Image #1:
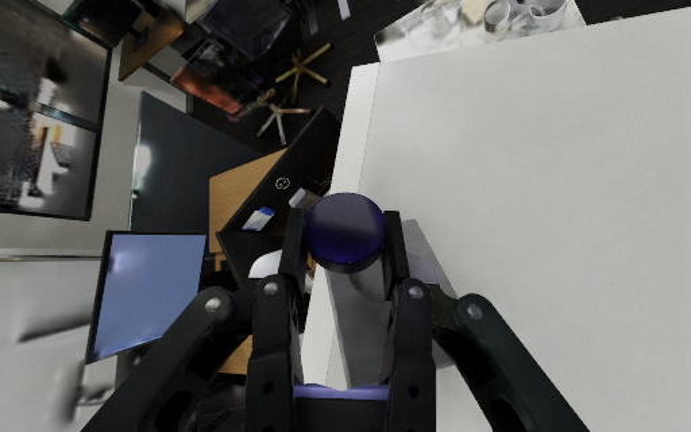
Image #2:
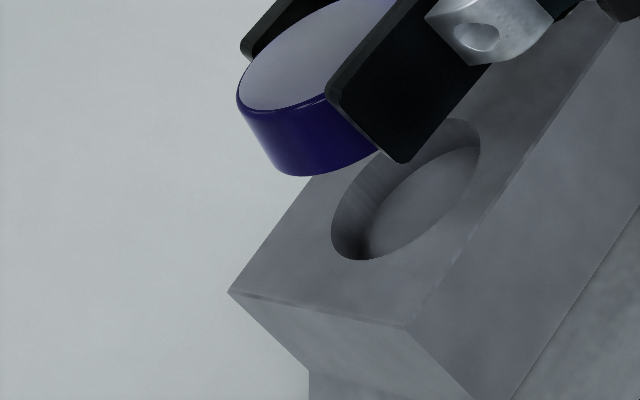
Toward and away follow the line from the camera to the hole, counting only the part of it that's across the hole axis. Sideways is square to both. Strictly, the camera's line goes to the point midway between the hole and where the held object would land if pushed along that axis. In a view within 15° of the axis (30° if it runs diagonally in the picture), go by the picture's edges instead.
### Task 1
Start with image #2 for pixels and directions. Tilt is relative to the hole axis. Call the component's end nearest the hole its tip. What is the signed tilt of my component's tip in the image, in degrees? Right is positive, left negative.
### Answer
-10°
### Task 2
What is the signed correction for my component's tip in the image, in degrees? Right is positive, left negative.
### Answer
10°
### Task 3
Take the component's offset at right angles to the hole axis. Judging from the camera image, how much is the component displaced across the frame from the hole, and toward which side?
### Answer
3 mm toward the right
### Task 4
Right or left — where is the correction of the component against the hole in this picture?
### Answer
Left
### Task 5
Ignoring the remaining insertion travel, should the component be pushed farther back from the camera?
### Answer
Yes.
